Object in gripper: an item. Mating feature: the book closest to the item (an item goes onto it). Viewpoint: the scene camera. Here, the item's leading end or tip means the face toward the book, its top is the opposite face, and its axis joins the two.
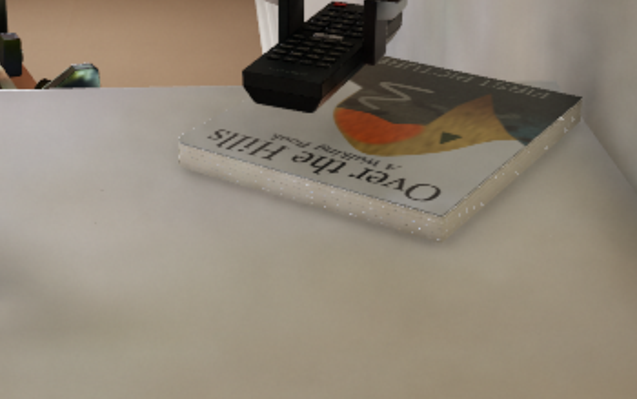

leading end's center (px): [326, 70]
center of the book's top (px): [383, 117]
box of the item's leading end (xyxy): [250, 32, 393, 115]
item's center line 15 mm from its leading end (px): [326, 45]
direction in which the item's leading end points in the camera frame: [0.02, 0.94, 0.35]
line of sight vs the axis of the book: 67 degrees
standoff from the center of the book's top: 26 mm
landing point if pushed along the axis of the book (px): [325, 113]
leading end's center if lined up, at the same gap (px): [385, 74]
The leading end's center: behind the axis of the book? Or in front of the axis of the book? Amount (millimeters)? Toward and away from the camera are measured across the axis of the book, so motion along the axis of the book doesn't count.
Unclear from this view: somewhere between 5 mm in front and 6 mm behind. A closer look or another angle would help.
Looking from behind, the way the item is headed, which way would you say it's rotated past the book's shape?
Counterclockwise.
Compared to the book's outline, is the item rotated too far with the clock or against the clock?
against
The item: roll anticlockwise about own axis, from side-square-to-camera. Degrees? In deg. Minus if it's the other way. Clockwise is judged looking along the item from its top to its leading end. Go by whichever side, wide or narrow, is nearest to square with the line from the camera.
-21
